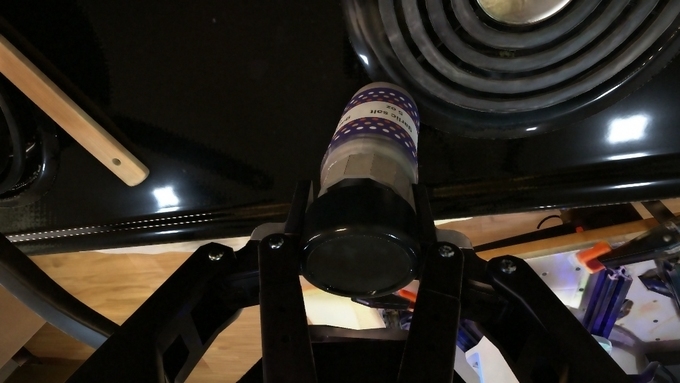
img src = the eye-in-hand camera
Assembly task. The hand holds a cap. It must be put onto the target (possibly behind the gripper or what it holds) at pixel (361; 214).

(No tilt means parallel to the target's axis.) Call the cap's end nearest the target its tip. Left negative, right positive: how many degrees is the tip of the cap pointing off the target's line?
-7°
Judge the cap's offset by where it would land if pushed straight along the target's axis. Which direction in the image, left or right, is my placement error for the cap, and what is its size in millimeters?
Right, 0.7 mm
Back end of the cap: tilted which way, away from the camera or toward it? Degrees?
Away from the camera, 9°
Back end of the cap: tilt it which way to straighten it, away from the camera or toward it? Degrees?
Toward the camera, 9°
